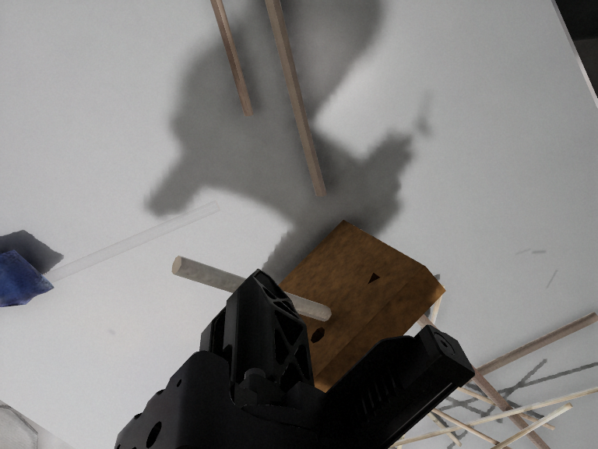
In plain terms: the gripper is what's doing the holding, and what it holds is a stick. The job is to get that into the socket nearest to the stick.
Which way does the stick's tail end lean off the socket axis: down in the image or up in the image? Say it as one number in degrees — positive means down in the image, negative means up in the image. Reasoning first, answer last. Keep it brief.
Leading end at (325, 313)
50 mm back along its center line: (243, 287)
If it were straight, that would be at (253, 242)
The difference has a component of 38.6 px down in the image
At about 2.47 px/mm, that's 38.6 / 2.47 = 15.6 mm
Its tail end leans asin(15.6 / 50) = 18° that way, so its leading end points up in the image
Final answer: +18

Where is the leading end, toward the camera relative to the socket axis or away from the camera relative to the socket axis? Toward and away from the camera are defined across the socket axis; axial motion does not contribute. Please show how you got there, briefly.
Leading end at (325, 313), socket at (317, 335)
Gap along the axis ≈ 1.9 mm
Pushed straight in, it lands at (328, 316)
Its miss has a component of 4.8 px away from the camera
Scale that way ≈ 1.2 px/mm
Offset = 4.8 / 1.2 = 4.0 mm
Final answer: Away

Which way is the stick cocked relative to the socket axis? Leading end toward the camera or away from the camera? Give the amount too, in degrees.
18° away
